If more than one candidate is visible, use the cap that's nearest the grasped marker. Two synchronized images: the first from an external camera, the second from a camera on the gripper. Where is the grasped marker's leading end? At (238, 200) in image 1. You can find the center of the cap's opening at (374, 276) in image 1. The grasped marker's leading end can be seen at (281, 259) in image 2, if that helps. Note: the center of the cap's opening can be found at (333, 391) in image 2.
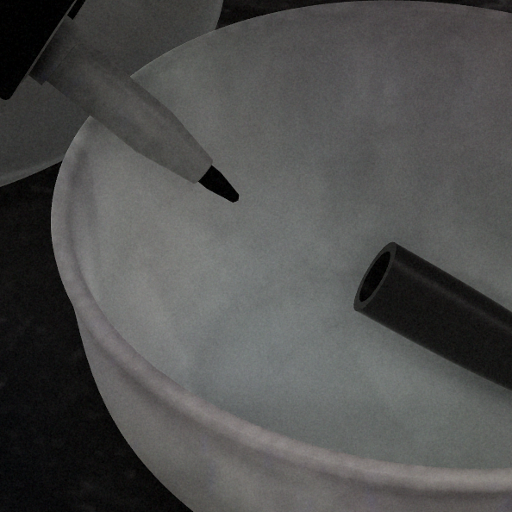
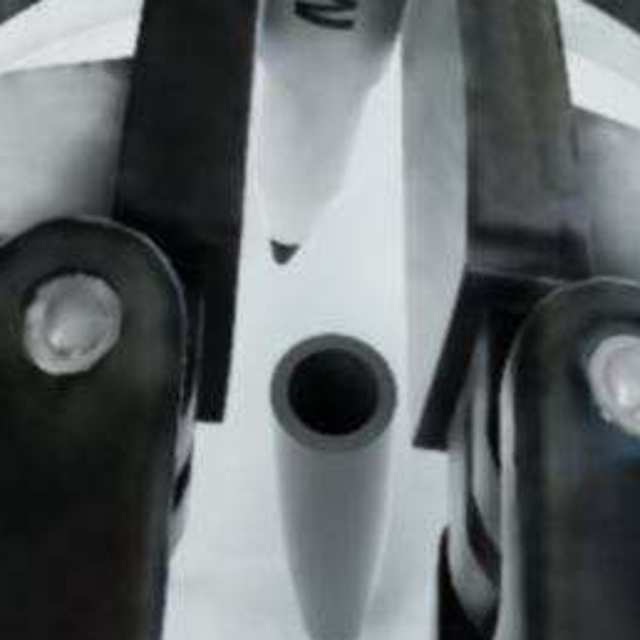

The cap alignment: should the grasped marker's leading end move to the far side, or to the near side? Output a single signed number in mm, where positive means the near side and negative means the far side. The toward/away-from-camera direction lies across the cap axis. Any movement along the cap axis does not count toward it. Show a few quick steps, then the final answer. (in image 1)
Image 1: leading end at (238, 200), cap at (374, 276)
Image 2: leading end at (281, 259), cap at (333, 391)
Let g be the gap along the axis, d the offset away from image 1's camera, and s the offset downward in image 1
s ≈ 0.1 mm
In image 1 it looks 24.4 mm out along the axis: 0.97 g + 0.26 d = 24.4
In image 2 it looks -4.7 mm across the axis (right is positive): 0.79 d - 0.61 s = -4.7
Solving: g = 26.7 mm, d = -5.9 mm
So: -5.9

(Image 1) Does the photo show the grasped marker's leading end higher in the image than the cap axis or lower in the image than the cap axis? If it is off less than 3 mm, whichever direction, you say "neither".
neither
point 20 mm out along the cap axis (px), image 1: (269, 217)
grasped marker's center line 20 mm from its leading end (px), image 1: (139, 119)
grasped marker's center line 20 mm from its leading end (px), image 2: (303, 142)
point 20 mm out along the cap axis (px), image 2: (333, 272)
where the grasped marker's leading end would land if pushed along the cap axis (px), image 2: (285, 422)
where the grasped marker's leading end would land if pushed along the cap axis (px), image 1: (382, 281)
